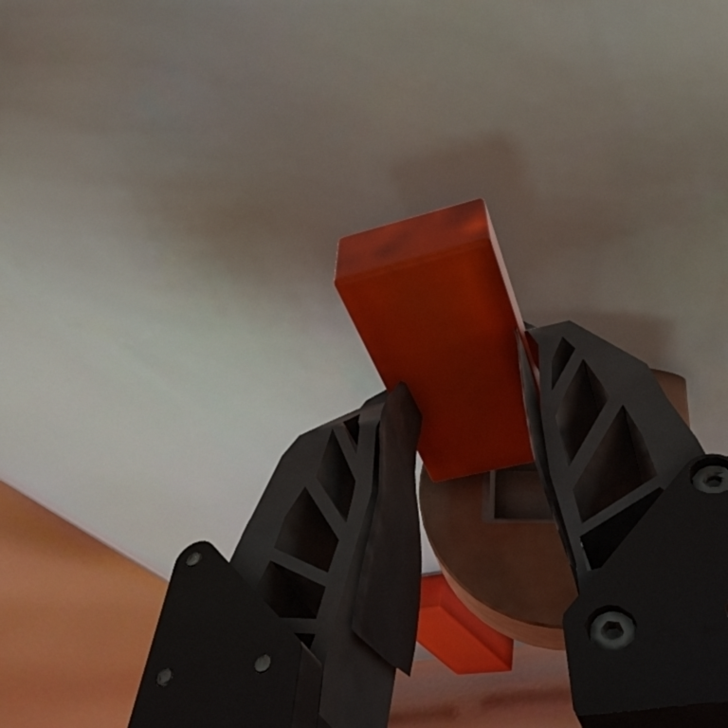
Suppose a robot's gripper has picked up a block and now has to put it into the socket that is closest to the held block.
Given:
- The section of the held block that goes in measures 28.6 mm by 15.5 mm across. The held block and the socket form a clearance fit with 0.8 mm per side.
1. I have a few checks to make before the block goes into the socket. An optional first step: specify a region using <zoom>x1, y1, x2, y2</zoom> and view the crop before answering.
<zoom>260, 170, 690, 600</zoom>
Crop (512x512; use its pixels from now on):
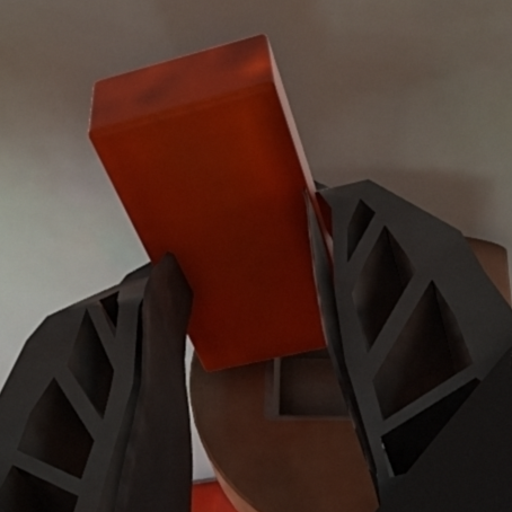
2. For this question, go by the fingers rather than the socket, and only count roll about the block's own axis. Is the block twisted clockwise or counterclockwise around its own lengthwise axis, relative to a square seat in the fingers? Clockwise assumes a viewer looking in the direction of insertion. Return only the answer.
Counterclockwise
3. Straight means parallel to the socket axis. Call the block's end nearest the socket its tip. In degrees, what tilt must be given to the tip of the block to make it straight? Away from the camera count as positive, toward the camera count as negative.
+15°
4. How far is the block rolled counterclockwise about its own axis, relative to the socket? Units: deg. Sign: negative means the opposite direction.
9
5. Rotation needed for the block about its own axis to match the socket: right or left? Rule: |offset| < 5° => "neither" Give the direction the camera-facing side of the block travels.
Left
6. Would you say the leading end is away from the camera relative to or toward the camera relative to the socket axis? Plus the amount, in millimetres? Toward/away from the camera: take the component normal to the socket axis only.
Away, 7.5 mm
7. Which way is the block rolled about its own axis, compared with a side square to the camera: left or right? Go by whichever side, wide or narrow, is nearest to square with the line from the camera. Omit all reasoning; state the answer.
Left
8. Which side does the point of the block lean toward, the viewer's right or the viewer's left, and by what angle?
The viewer's right, 8°
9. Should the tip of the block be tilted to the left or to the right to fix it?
The tip should be tilted to the left.
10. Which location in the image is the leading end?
[277, 330]
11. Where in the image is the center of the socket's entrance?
[355, 374]
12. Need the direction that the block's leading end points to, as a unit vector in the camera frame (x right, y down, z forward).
[0.35, 0.71, 0.62]
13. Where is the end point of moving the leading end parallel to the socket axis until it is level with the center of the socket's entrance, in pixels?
[280, 345]
